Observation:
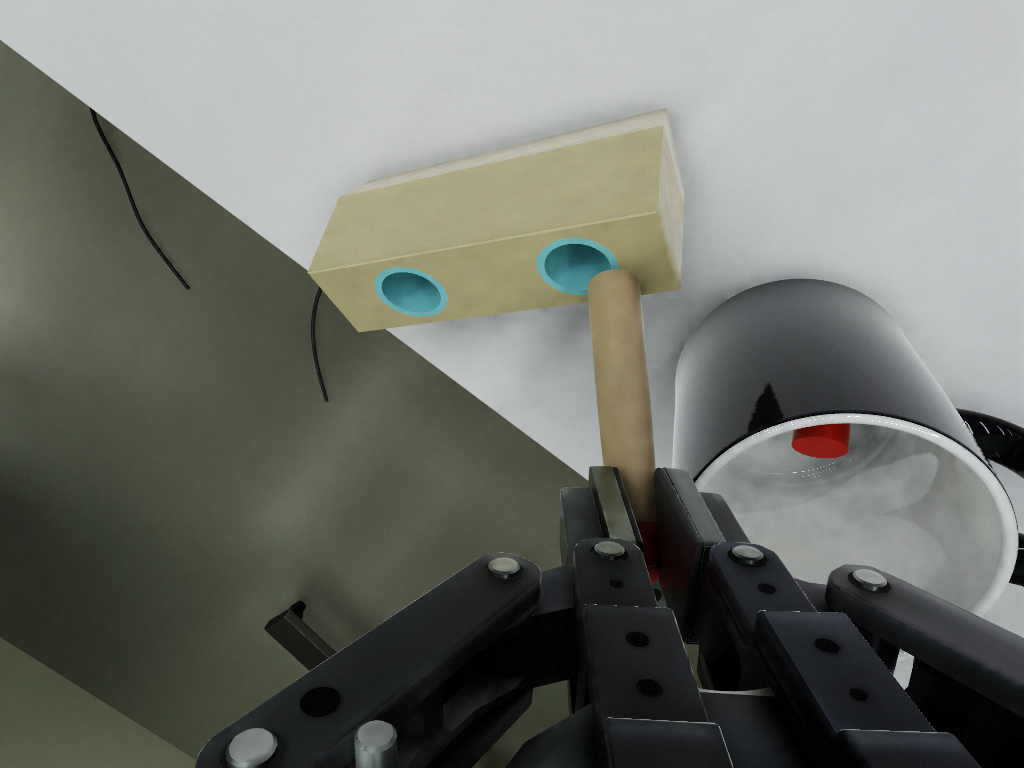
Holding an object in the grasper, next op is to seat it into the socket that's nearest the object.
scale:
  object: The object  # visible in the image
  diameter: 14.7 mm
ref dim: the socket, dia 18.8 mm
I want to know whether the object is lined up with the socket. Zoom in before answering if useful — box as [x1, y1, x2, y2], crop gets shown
[430, 180, 700, 450]
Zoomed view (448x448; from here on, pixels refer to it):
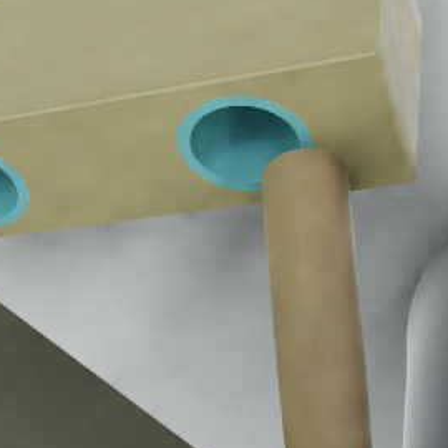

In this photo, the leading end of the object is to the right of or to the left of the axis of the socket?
right

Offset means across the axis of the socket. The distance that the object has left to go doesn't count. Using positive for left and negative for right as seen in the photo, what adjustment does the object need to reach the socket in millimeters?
+11 mm

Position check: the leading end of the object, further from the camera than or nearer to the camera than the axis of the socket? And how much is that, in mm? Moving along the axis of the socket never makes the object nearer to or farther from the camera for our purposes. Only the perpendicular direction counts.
further, 4 mm

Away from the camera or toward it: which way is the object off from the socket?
away

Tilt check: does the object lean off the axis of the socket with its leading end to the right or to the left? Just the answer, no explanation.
left

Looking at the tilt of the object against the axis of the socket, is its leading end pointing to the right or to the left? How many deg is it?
left, 8°

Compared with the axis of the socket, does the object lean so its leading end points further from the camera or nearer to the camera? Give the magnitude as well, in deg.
further, 1°

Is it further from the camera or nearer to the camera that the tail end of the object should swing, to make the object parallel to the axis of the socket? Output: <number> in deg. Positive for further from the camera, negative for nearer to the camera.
1
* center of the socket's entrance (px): (244, 145)
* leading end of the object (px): (304, 178)
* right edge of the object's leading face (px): (347, 178)
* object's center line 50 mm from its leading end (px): (327, 432)
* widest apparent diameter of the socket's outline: 111 px
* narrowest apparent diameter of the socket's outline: 76 px
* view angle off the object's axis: 48°
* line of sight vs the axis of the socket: 47°
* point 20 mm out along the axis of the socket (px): (231, 237)
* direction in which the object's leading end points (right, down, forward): [0.01, -0.82, 0.57]
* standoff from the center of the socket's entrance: 2 mm
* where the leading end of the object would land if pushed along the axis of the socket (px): (305, 169)
